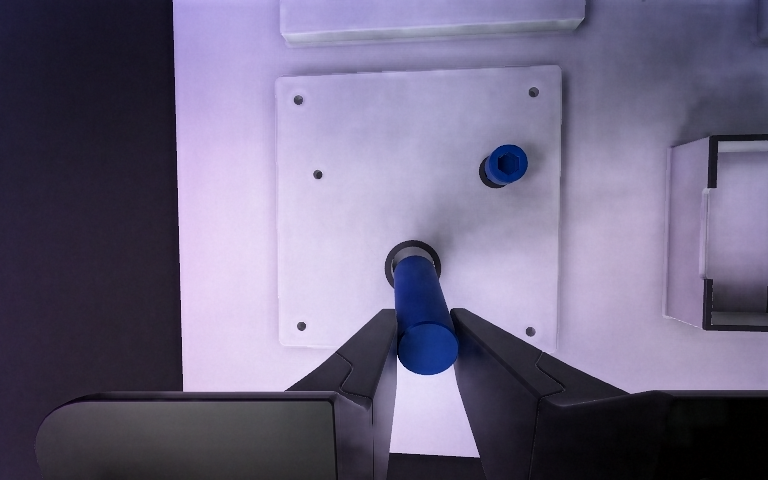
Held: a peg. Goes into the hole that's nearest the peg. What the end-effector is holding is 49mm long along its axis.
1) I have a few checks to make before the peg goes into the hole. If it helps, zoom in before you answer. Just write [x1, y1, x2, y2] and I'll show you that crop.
[330, 210, 490, 370]
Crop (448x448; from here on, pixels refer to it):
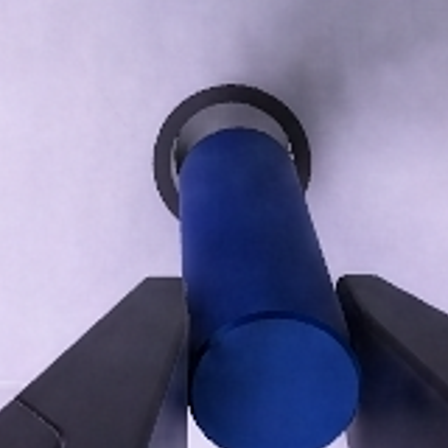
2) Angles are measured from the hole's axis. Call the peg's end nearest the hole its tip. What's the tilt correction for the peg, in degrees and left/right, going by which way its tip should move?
4° right
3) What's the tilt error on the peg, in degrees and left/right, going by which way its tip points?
4° left
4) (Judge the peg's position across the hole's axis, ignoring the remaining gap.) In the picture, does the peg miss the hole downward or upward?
It misses downward in the picture.
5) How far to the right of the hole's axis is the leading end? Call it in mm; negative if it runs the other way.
1
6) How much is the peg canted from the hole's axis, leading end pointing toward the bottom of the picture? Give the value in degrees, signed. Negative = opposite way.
-15
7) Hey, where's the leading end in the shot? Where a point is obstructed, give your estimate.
(237, 181)
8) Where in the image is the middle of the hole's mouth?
(231, 163)
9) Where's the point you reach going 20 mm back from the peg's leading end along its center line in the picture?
(248, 247)
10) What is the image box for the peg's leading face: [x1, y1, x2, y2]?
[178, 126, 295, 234]
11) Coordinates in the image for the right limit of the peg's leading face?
(296, 180)
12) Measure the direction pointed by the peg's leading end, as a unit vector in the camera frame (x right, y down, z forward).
[0.01, -0.30, 0.95]
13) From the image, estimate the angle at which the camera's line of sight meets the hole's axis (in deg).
7°
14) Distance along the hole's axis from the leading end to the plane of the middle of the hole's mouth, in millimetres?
Unclear when looking along the axis: about 1 to 17 mm. A look from the side would settle it.
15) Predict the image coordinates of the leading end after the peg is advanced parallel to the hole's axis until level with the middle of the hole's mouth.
(237, 177)
